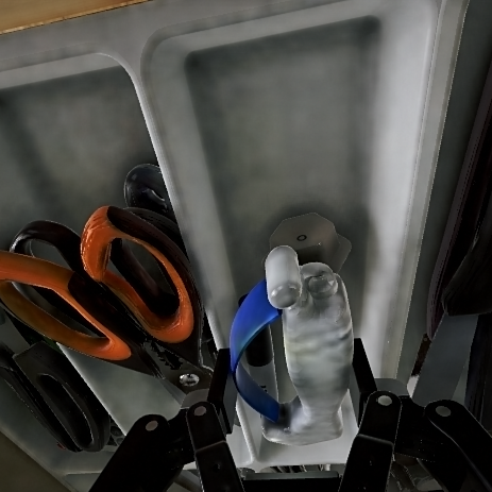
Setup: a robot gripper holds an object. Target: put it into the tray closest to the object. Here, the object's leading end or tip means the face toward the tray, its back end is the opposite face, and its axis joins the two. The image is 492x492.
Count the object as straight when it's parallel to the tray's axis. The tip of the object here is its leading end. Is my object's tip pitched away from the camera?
No.
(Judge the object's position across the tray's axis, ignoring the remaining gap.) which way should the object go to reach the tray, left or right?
right
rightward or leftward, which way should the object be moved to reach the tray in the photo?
rightward
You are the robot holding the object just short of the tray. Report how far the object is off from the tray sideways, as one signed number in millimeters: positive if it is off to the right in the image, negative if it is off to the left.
-8 mm
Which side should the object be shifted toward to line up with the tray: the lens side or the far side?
the far side
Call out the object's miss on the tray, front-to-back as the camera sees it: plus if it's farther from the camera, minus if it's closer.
-4 mm
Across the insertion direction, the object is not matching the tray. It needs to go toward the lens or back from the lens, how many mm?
Back from the lens, 4 mm.
